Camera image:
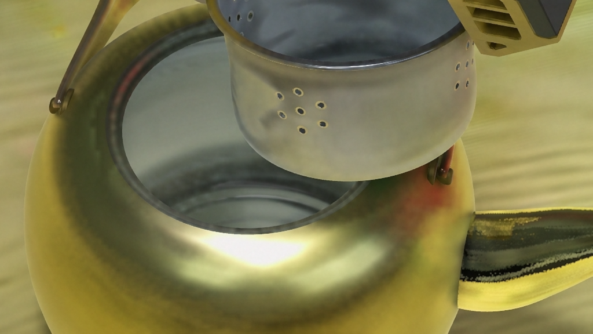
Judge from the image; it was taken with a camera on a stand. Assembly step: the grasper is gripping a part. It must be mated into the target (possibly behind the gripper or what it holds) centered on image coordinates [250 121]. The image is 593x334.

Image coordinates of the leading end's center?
[355, 114]
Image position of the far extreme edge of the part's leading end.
[356, 48]
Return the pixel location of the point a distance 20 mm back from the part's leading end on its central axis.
[351, 54]
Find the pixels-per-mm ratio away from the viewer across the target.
2.7
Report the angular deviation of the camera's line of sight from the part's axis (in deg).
53
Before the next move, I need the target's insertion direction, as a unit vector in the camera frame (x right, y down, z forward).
[0.00, 0.64, 0.77]
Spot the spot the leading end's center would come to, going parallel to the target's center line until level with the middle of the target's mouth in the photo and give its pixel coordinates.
[354, 151]
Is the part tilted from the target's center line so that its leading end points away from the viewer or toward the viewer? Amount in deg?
12° toward
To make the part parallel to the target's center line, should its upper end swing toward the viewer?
yes
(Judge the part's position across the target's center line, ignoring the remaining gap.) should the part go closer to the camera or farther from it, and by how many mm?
farther from the camera, 10.7 mm
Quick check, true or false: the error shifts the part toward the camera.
True
